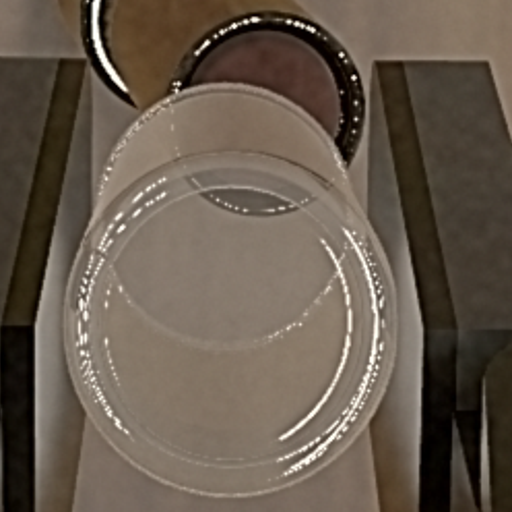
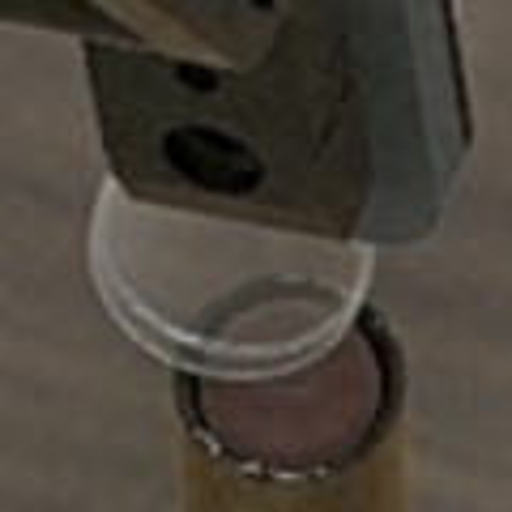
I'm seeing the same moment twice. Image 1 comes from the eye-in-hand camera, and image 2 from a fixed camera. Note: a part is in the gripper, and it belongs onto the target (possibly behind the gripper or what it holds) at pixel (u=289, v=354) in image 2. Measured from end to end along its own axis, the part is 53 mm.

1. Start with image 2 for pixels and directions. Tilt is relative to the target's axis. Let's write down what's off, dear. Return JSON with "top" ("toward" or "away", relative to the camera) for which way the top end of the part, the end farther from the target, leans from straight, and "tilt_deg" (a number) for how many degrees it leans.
{"top": "away", "tilt_deg": 6}

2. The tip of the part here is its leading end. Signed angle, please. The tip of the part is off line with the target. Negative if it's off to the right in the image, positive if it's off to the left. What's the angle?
11°

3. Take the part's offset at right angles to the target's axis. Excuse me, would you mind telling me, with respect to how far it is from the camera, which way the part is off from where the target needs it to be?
Too far from the camera

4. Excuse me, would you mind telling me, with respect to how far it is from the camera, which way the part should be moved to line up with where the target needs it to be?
Nearer the camera

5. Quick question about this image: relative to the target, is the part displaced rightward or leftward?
It's displaced leftward.

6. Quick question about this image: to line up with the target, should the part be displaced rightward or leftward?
It should be displaced rightward.
